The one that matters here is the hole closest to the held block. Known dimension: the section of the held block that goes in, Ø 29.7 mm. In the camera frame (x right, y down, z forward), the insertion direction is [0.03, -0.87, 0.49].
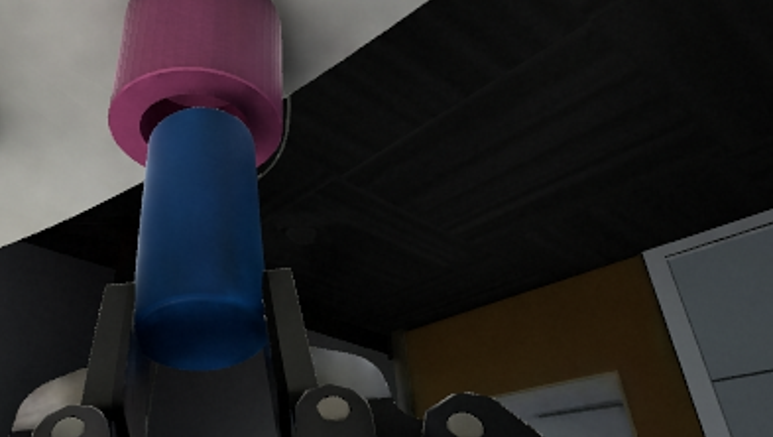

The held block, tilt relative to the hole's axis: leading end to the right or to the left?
Left
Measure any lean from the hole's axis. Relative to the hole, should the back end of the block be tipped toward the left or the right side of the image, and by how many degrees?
Toward the left side, 2.8 degrees
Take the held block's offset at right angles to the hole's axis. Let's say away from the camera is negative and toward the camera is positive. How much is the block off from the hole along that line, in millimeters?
+10 mm
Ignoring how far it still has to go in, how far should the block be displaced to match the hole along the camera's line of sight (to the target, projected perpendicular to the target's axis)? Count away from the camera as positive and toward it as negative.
+10 mm
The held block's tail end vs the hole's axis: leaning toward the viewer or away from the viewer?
Toward
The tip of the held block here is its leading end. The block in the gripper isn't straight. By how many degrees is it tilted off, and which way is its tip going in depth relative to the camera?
12.8°, tip away from the camera
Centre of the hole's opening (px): (195, 132)
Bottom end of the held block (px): (201, 148)
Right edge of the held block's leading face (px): (254, 151)
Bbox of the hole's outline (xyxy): [139, 94, 251, 164]
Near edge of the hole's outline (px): (198, 93)
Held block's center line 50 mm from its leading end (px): (202, 295)
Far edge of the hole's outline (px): (193, 164)
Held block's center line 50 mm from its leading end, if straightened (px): (190, 318)
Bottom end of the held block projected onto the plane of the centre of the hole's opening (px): (204, 110)
